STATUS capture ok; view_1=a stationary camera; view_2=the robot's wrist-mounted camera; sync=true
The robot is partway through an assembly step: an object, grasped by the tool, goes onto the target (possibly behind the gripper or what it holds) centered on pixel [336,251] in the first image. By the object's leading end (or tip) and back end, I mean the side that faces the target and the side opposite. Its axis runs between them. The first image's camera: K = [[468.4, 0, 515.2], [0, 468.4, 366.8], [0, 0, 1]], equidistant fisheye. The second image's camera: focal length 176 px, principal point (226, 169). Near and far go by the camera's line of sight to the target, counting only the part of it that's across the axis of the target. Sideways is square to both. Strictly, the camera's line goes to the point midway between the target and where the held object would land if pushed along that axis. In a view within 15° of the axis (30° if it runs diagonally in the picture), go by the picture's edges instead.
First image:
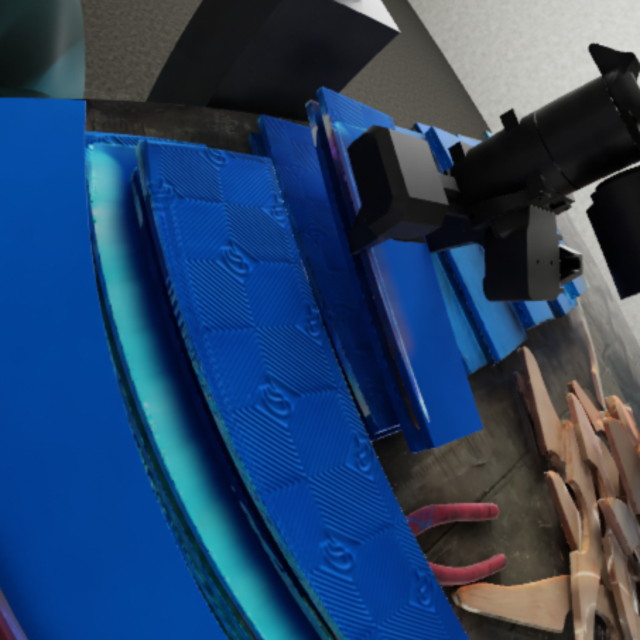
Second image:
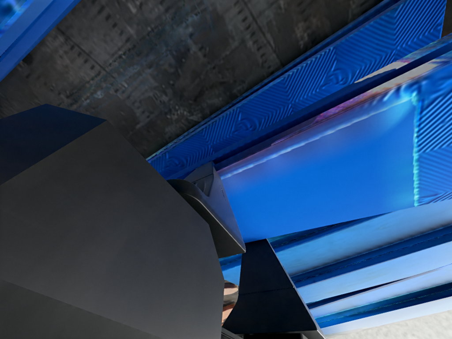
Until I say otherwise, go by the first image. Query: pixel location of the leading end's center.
(375, 263)

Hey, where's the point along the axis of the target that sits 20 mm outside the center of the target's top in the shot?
(351, 237)

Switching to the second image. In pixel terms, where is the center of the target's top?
(239, 151)

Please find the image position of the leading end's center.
(217, 190)

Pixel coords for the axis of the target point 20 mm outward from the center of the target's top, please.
(241, 163)

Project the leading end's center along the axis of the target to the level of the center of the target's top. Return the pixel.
(217, 172)

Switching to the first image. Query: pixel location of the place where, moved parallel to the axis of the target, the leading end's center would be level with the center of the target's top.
(355, 280)

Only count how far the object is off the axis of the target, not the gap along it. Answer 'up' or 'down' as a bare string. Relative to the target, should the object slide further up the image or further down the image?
up

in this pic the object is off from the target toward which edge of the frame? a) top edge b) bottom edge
b
